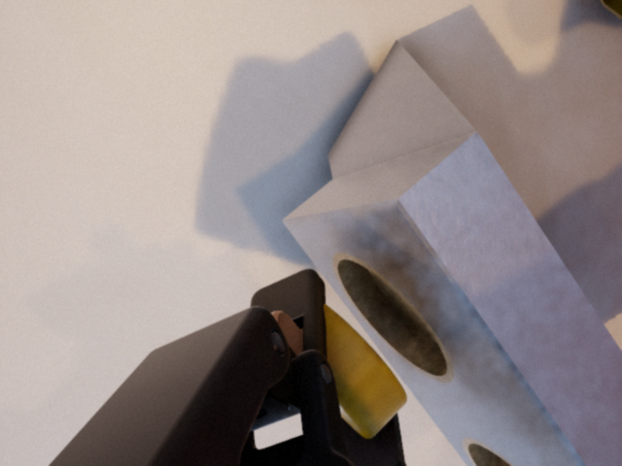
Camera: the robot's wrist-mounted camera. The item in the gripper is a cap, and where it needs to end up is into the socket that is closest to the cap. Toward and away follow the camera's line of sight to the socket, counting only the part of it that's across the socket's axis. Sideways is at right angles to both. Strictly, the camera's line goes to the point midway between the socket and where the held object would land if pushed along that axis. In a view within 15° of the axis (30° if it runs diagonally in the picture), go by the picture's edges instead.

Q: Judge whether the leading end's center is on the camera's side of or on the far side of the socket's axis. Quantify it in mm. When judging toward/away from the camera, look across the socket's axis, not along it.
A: far side, 7.2 mm

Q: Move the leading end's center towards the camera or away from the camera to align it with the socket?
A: towards

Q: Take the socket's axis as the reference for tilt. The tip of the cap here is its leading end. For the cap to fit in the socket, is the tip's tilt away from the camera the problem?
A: No

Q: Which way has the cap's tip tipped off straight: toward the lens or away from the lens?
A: Toward the lens, by 3°.

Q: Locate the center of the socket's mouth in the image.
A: (389, 318)

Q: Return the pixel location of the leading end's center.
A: (356, 345)

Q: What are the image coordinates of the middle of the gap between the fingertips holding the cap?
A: (325, 330)

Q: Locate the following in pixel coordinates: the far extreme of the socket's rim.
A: (375, 330)

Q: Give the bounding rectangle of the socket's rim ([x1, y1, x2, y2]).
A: [337, 259, 446, 376]

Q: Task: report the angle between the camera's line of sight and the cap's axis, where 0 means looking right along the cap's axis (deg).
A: 81 degrees

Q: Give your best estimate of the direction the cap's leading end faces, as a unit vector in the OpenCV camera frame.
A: [0.73, -0.64, 0.23]

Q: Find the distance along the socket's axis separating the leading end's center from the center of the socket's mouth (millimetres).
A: 10.9 mm

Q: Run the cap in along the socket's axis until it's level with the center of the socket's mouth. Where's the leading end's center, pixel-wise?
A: (383, 321)

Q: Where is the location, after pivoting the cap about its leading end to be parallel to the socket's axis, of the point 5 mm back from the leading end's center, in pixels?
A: (344, 357)

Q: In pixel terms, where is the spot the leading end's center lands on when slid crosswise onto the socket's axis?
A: (361, 343)
